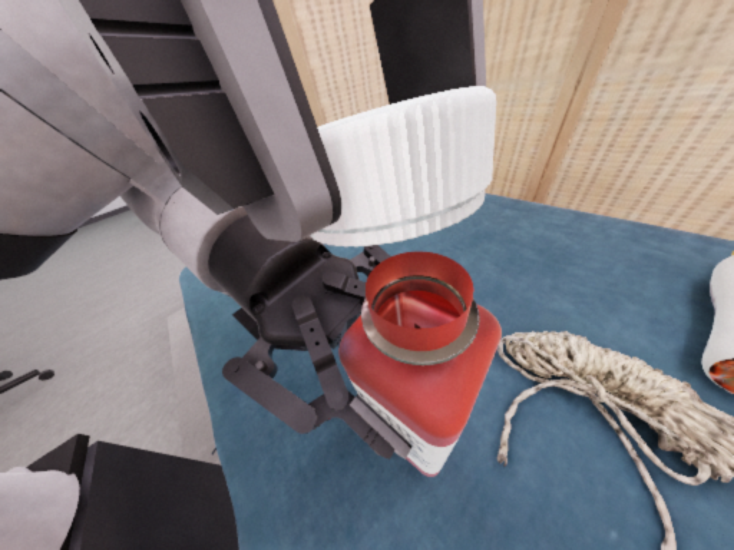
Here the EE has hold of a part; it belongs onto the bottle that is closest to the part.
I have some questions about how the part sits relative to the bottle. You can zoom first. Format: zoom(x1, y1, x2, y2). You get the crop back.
zoom(200, 40, 650, 490)
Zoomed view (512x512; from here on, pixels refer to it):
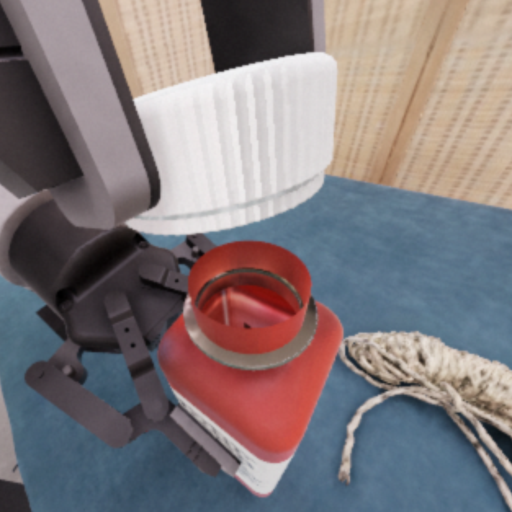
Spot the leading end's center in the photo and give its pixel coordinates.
(216, 192)
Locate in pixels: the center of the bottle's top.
(246, 304)
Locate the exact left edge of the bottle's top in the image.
(182, 306)
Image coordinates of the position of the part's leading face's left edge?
(129, 209)
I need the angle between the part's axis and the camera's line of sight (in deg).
74
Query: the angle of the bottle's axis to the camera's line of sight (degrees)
38
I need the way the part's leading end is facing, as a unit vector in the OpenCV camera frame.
[0.23, 0.83, 0.51]
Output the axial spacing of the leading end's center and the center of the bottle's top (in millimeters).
42.6
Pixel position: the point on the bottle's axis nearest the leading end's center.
(243, 180)
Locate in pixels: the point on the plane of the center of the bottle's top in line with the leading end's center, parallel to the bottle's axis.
(228, 314)
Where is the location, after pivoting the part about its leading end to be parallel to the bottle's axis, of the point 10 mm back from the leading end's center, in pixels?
(210, 141)
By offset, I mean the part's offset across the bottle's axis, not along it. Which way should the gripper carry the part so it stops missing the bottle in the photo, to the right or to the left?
It should carry it to the right.
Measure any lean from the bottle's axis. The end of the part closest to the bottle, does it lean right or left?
It leans right.
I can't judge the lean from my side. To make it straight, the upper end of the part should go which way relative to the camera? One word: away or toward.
toward
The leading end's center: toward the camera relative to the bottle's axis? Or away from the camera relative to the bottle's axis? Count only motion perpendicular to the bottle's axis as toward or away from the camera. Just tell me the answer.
toward
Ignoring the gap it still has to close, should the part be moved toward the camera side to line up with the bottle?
No
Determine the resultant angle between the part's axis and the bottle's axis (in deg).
11
